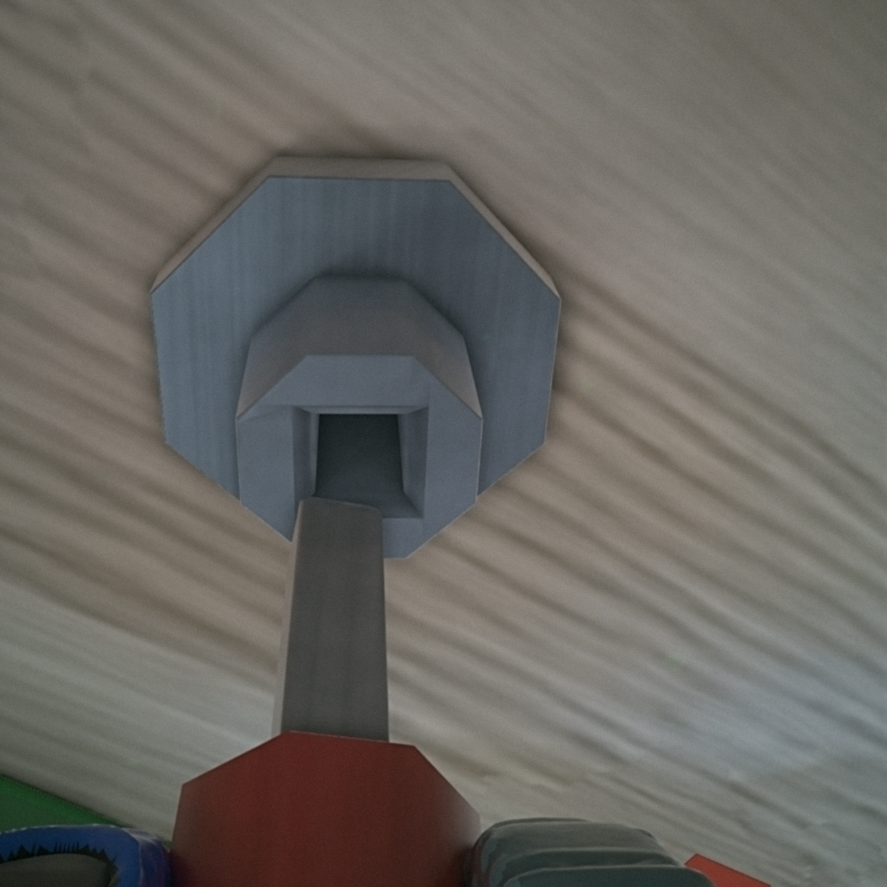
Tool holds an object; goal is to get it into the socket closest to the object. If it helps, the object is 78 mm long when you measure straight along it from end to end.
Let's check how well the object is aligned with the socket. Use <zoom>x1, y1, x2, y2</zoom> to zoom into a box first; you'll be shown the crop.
<zoom>0, 270, 530, 800</zoom>
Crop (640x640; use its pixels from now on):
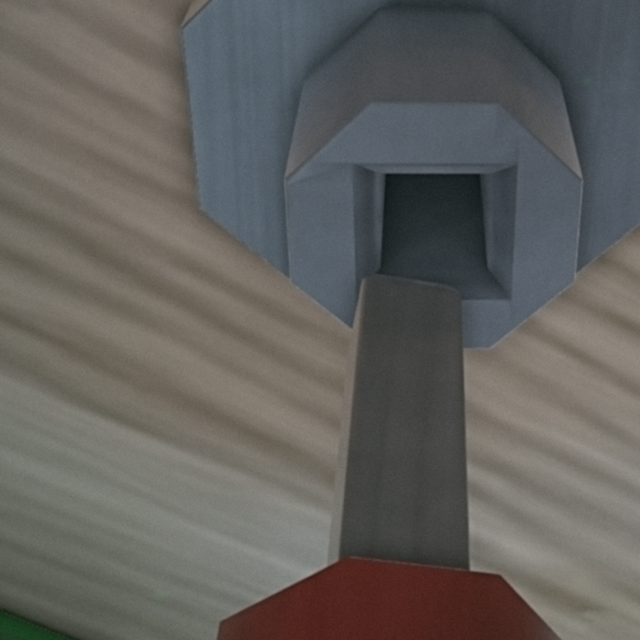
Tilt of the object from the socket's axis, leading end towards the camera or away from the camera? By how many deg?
Towards, 1 degree
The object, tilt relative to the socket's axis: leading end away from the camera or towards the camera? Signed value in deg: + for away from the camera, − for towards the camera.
-1
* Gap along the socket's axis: 6.9 mm
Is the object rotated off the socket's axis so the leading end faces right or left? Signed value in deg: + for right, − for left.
0
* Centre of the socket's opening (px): [434, 233]
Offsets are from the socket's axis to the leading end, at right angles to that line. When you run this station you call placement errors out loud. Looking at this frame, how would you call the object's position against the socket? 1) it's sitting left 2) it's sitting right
1
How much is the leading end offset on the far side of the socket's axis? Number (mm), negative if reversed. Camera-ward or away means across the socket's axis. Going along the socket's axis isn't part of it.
2.7
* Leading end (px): [404, 308]
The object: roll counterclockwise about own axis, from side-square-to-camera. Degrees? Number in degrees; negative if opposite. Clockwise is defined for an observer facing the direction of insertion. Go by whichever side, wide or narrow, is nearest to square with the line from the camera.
-9
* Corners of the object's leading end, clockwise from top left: [366, 264], [458, 278], [440, 350], [351, 337]
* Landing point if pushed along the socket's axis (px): [405, 261]
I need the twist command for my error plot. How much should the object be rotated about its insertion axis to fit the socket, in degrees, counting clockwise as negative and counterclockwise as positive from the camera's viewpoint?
11°
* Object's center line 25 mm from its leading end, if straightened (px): [399, 545]
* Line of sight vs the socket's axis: 31 degrees
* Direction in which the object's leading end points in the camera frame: [-0.07, -0.52, 0.85]
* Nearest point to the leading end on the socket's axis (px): [435, 280]
